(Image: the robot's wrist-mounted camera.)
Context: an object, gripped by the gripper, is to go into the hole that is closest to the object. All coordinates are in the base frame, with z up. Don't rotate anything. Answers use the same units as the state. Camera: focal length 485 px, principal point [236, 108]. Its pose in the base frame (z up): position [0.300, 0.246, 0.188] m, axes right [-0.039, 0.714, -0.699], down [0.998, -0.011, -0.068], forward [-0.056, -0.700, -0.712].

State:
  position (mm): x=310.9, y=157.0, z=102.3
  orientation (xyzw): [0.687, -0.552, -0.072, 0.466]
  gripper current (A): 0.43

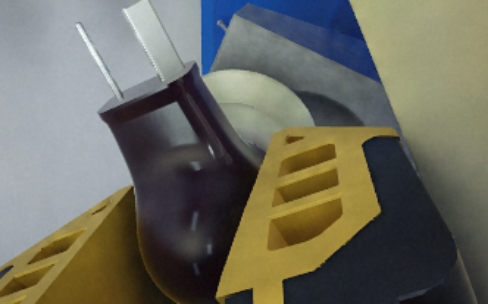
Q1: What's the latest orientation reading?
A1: [0.687, -0.552, -0.072, 0.466]

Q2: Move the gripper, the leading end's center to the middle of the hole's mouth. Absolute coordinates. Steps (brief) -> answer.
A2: Now at x=310.9, y=157.0, z=102.3
Move by x=5.9, y=10.7, z=-15.6
x: 310.9 + 5.9 = 316.8
y: 157.0 + 10.7 = 167.7
z: 102.3 - 15.6 = 86.7
=> x=316.8, y=167.7, z=86.7
